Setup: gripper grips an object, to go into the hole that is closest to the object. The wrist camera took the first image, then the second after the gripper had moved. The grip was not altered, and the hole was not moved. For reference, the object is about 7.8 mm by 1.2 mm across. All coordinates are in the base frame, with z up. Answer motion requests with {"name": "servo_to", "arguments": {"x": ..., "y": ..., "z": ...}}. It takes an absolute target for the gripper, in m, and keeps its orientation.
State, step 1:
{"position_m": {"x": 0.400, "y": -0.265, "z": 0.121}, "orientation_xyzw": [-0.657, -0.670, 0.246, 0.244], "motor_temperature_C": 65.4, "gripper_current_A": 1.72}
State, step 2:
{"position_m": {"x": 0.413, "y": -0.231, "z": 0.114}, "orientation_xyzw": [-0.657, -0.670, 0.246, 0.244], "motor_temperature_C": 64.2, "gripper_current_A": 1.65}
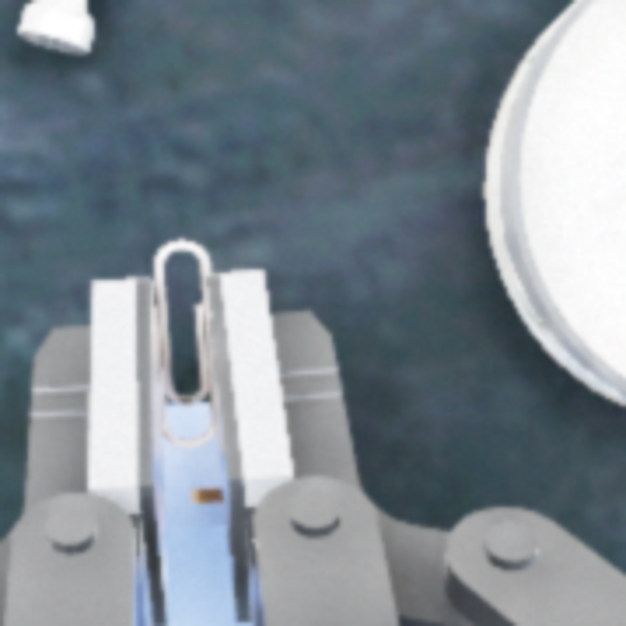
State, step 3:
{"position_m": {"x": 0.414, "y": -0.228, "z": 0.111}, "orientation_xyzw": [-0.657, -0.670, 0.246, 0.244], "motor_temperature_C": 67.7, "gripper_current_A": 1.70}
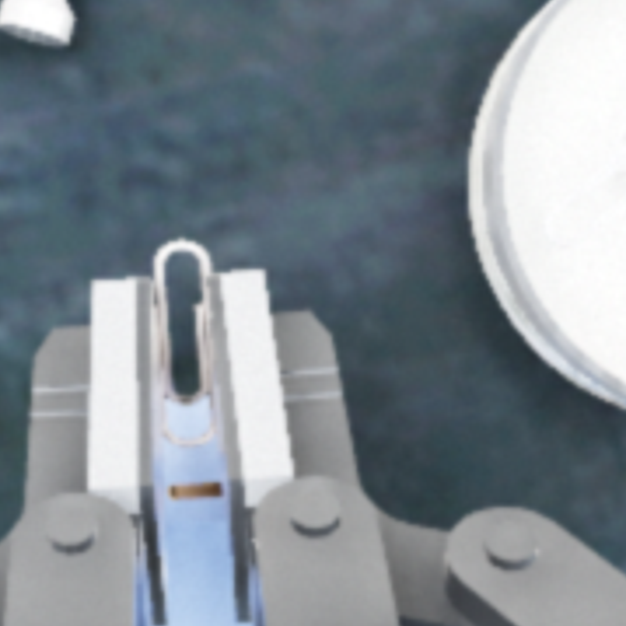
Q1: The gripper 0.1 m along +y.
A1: {"name": "servo_to", "arguments": {"x": 0.414, "y": -0.128, "z": 0.111}}

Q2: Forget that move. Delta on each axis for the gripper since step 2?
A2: {"x": 0.001, "y": 0.003, "z": -0.003}
